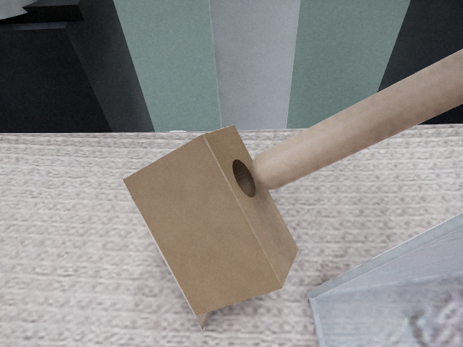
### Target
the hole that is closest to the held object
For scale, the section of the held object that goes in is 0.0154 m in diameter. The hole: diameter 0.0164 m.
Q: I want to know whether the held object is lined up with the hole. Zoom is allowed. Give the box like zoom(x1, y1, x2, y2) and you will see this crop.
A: zoom(180, 110, 360, 290)
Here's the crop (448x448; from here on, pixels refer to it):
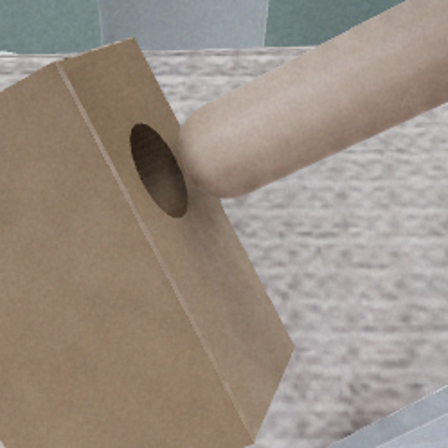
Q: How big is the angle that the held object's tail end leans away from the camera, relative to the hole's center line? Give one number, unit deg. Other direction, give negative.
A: -0.9
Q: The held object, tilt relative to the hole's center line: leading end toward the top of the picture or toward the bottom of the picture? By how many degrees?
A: down, 0.5°
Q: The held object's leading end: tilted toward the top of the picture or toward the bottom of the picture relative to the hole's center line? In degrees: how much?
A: down, 0.5°
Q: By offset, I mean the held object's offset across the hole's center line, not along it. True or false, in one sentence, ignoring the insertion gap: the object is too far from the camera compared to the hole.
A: True, it is too far from the camera.
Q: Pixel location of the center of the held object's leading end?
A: [193, 165]
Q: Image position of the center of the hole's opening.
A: [159, 170]
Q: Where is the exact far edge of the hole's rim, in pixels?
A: [177, 162]
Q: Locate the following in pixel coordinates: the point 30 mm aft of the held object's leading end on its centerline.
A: [367, 80]
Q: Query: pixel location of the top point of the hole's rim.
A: [137, 123]
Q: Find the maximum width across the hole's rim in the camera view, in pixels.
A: 104 px
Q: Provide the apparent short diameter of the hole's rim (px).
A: 40 px
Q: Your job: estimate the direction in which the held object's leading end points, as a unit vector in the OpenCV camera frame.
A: [-0.81, 0.41, 0.43]
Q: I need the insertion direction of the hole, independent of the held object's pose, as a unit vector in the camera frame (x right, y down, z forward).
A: [-0.82, 0.41, 0.41]
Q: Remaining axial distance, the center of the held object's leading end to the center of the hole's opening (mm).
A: 4.8 mm
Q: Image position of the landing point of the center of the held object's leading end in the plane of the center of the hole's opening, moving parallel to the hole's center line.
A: [167, 177]
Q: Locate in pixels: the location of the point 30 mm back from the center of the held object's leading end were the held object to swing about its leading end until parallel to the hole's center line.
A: [369, 81]
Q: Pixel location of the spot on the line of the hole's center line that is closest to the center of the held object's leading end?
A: [185, 157]
